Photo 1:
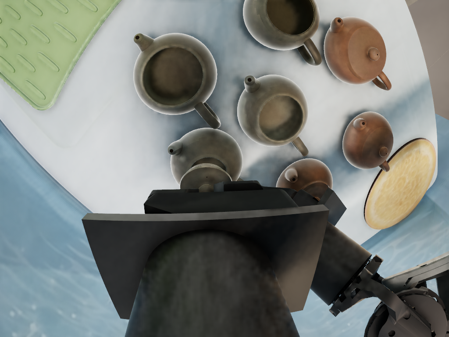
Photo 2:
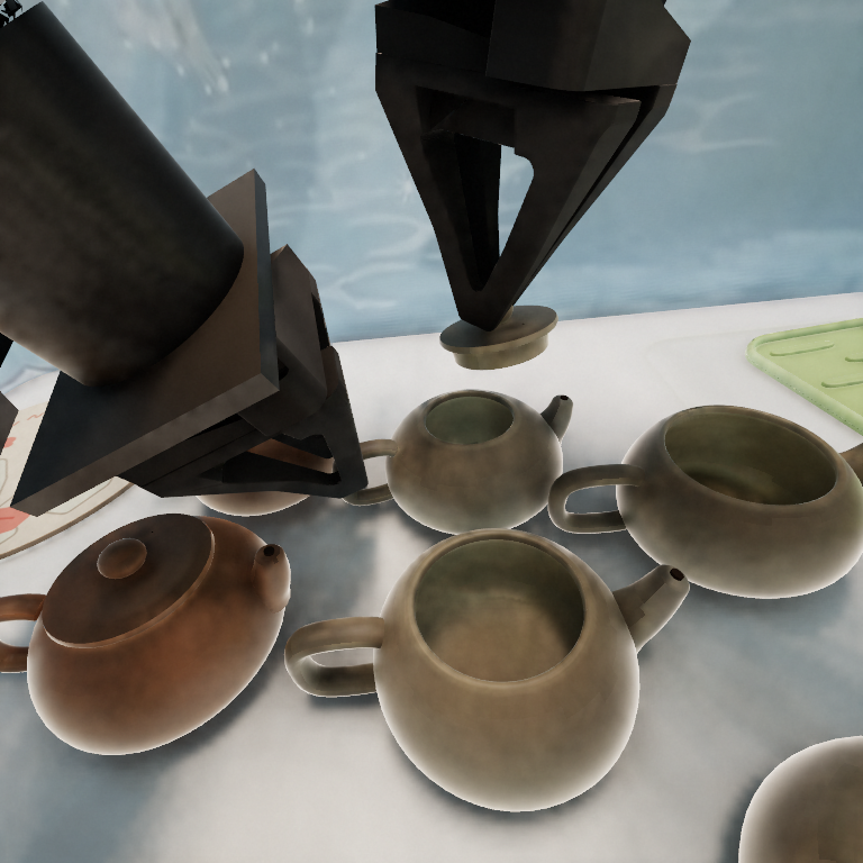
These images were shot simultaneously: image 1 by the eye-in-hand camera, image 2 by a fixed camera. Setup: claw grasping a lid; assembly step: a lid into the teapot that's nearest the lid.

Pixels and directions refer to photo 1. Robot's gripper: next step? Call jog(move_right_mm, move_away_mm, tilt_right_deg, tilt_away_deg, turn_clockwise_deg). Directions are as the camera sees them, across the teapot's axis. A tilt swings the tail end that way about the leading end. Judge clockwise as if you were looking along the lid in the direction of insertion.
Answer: jog(2.6, 16.0, 2, -10, 0)
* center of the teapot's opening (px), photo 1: [208, 174]
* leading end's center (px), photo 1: [205, 179]
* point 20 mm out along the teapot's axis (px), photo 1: [209, 185]
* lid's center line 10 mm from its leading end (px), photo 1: [206, 187]
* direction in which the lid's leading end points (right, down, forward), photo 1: [-0.09, -0.63, 0.77]
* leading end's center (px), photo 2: [501, 350]
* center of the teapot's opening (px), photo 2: [468, 416]
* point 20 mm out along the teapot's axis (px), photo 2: [464, 376]
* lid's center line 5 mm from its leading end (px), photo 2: [498, 338]
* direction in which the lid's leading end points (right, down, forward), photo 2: [0.23, 0.85, 0.46]
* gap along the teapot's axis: 33.6 mm
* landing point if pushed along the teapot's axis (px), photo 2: [503, 422]
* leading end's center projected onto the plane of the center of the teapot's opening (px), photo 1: [204, 161]
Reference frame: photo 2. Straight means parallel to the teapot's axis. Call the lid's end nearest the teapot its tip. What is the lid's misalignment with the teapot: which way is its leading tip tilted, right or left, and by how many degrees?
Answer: Right, 7.5 degrees
